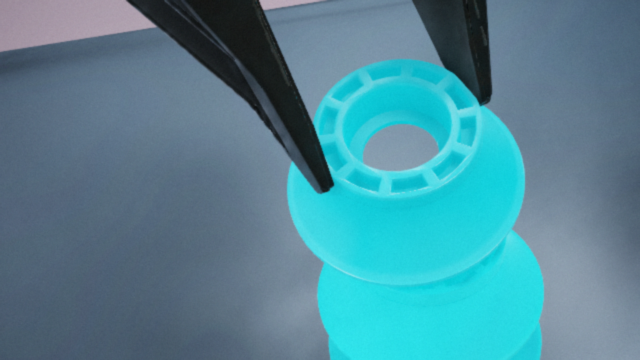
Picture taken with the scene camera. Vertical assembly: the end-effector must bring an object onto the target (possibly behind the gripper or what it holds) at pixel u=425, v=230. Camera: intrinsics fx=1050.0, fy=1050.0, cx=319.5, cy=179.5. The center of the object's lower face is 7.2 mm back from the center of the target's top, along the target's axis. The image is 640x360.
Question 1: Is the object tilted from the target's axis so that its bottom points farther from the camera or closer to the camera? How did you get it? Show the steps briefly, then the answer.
Bottom at (404, 181)
20 mm back along its center line: (398, 138)
If it were straight, that would be at (400, 127)
The difference has a component of 10.1 px closer to the camera
At about 2.78 px/mm, that's 10.1 / 2.78 = 3.6 mm
Its upper end leans asin(3.6 / 20) = 10° that way, so its bottom points farther from the camera
Answer: farther

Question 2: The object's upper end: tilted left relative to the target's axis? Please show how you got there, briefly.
Bottom at (404, 181)
20 mm back along its center line: (398, 138)
If it were straight, that would be at (400, 127)
The difference has a component of 2.7 px left
At about 4.0 px/mm, that's 2.7 / 4.0 = 0.7 mm
Its upper end leans asin(0.7 / 20) = 2° that way, so its bottom points right
Answer: yes

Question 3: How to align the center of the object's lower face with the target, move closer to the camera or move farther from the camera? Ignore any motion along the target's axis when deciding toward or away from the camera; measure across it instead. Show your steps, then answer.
Bottom at (404, 181), target at (425, 230)
Gap along the axis ≈ 7.2 mm
Pushed straight on, it lands at (405, 199)
Its miss has a component of 31.8 px farther from the camera
Scale that way ≈ 2.81 px/mm
Offset = 31.8 / 2.81 = 11.3 mm
Answer: closer

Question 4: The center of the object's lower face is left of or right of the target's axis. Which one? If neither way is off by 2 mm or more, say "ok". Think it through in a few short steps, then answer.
Bottom at (404, 181), target at (425, 230)
Gap along the axis ≈ 7.2 mm
Pushed straight on, it lands at (405, 199)
Its miss has a component of 17.4 px left
Scale that way ≈ 3.76 px/mm
Offset = 17.4 / 3.76 = 4.6 mm
Answer: left

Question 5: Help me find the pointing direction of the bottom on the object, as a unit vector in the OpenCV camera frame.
[0.14, 0.54, 0.83]

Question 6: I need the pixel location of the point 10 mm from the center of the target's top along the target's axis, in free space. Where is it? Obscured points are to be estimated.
(424, 204)
